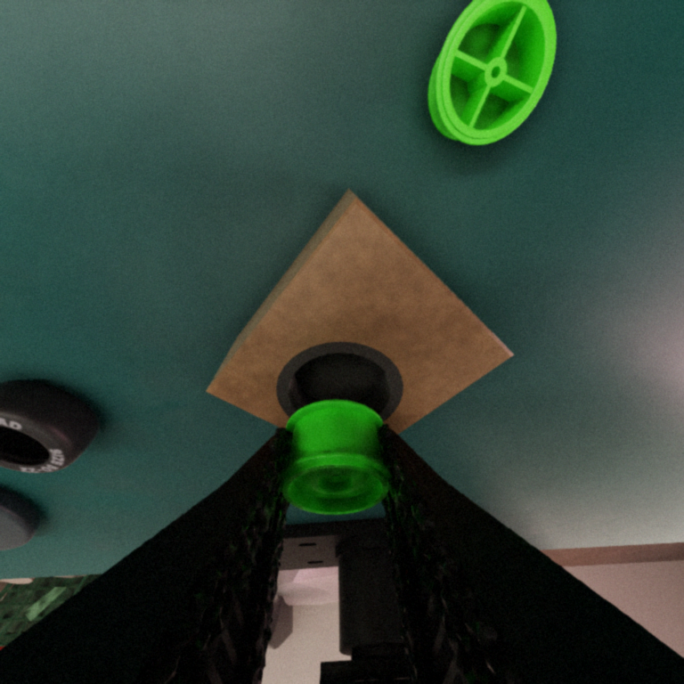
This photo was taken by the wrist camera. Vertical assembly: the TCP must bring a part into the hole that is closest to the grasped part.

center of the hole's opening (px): (340, 394)
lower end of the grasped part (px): (335, 428)
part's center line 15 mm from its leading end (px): (335, 469)
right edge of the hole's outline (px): (391, 393)
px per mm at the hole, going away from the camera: 2.1
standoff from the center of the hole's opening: 6.1 mm
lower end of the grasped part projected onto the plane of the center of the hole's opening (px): (335, 415)
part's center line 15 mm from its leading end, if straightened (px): (335, 468)
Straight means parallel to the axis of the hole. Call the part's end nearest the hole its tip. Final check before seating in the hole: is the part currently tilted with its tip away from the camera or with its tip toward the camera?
It is tilted with its tip 3.2° toward the camera.
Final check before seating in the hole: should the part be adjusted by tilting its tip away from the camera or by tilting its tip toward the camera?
It should be adjusted by tilting its tip 3.2° away from the camera.
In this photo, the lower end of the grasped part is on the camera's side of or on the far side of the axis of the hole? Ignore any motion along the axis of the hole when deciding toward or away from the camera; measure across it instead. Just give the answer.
far side
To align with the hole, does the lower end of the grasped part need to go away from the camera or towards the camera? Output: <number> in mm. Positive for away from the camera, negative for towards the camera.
-10.7
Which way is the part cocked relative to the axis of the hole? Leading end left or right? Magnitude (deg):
0.1° left
